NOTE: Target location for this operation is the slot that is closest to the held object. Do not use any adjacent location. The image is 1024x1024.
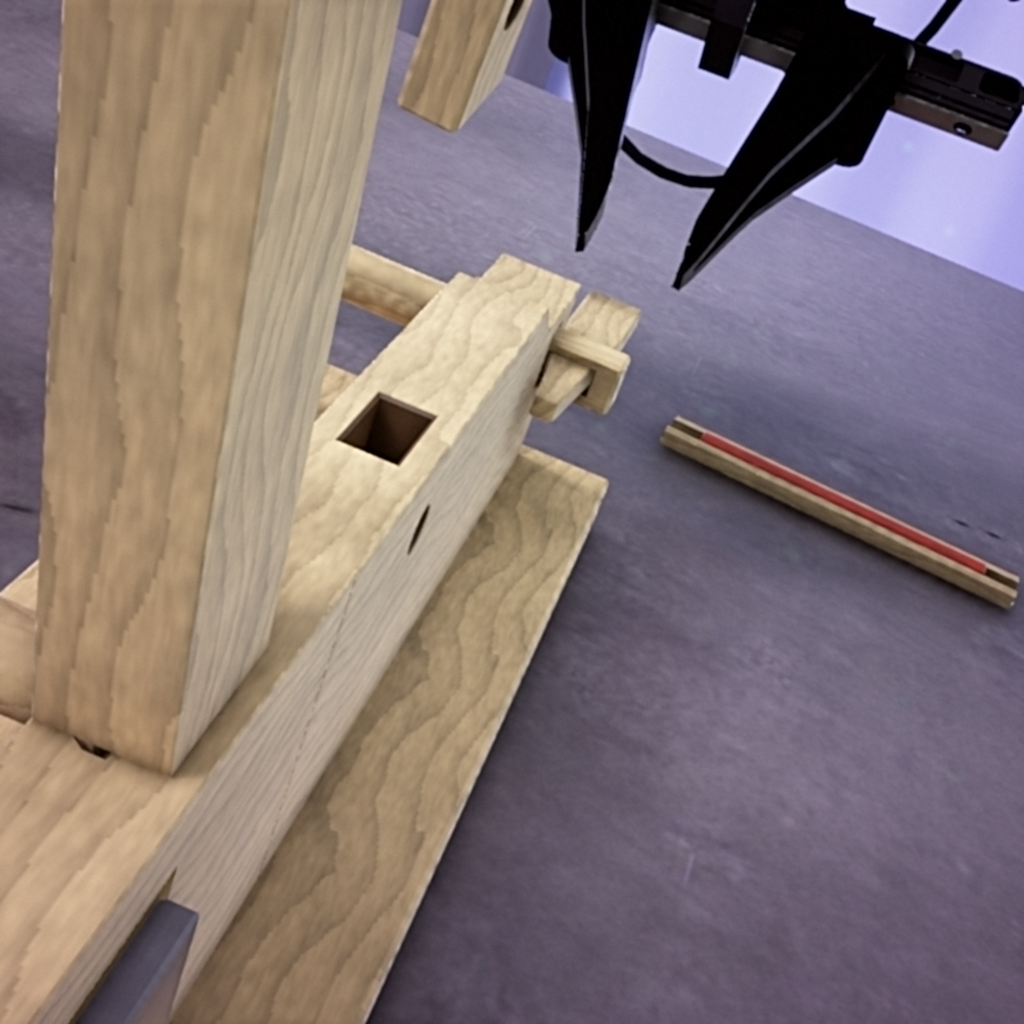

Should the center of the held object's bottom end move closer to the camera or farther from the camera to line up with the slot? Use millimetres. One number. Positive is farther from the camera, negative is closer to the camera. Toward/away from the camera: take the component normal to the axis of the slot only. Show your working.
Leading end at (449, 95), slot at (388, 427)
Gap along the axis ≈ 60.9 mm
Pushed straight in, it lands at (346, 432)
Its miss has a component of 18.5 px closer to the camera
Scale that way ≈ 2.62 px/mm
Offset = 18.5 / 2.62 = 7.1 mm
Answer: 7.1
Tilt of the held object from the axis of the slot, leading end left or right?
Left
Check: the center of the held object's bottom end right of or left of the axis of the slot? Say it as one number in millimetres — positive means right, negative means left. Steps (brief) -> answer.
Leading end at (449, 95), slot at (388, 427)
Gap along the axis ≈ 60.9 mm
Pushed straight in, it lands at (346, 432)
Its miss has a component of 39.1 px left
Scale that way ≈ 5.77 px/mm
Offset = 39.1 / 5.77 = 6.8 mm
Answer: -6.8
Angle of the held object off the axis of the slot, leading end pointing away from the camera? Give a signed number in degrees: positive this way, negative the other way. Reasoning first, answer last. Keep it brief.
If it were straight, the held object would be seen about 75° from end-on
It's seen about 62° from end-on
Its rear end leans 75 - 62 = 13° closer to the camera, so its leading end points farther from the camera
Answer: 13
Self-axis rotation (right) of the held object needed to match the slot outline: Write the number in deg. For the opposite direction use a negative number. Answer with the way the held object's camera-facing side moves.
0
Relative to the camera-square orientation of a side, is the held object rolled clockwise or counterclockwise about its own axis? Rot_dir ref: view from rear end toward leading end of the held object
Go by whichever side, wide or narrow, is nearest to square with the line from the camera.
Clockwise
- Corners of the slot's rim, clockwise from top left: (380, 392), (436, 415), (398, 464), (337, 439)
